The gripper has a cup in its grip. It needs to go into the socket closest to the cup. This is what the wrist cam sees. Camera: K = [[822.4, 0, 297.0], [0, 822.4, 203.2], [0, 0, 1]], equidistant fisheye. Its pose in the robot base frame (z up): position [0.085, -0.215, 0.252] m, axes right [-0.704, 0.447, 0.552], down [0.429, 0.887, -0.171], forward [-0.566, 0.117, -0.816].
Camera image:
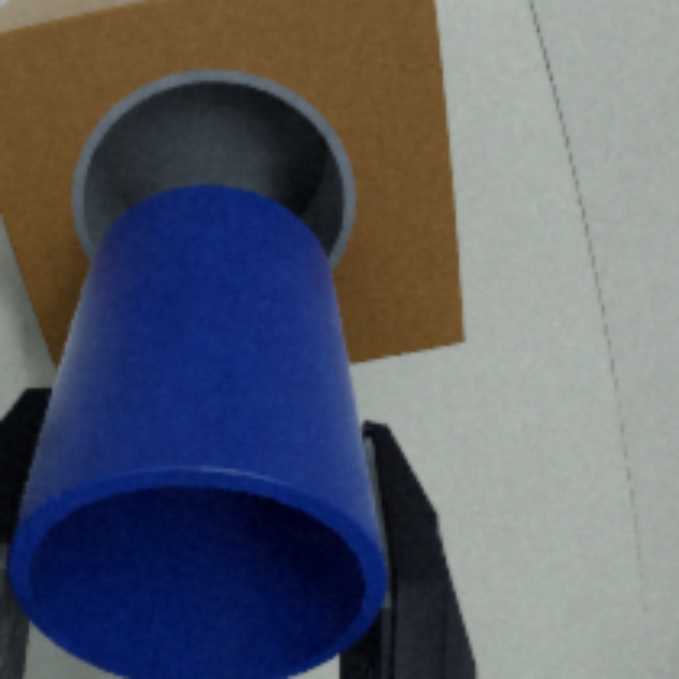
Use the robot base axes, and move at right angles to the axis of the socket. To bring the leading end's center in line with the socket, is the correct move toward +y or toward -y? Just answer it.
-y

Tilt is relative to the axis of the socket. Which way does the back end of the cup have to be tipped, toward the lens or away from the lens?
Toward the lens

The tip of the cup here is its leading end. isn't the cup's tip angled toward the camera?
yes

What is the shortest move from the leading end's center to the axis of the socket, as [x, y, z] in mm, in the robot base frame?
[-3.3, -12.4, 8.1]

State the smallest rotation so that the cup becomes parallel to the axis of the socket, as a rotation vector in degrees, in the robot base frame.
[1, -2, 0]

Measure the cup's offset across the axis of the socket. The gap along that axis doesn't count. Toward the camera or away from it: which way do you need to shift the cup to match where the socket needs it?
Toward

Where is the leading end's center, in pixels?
(210, 296)

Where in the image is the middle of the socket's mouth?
(213, 208)

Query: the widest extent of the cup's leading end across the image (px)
246 px

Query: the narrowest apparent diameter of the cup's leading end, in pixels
207 px

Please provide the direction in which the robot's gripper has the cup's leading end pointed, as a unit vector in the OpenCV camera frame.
[-0.06, -0.45, 0.89]

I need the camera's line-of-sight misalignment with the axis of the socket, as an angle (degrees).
25 deg

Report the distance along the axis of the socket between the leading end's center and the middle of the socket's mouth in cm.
0.96 cm

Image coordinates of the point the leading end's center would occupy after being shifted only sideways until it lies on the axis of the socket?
(212, 229)

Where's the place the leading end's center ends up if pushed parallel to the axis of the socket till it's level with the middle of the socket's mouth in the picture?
(210, 273)
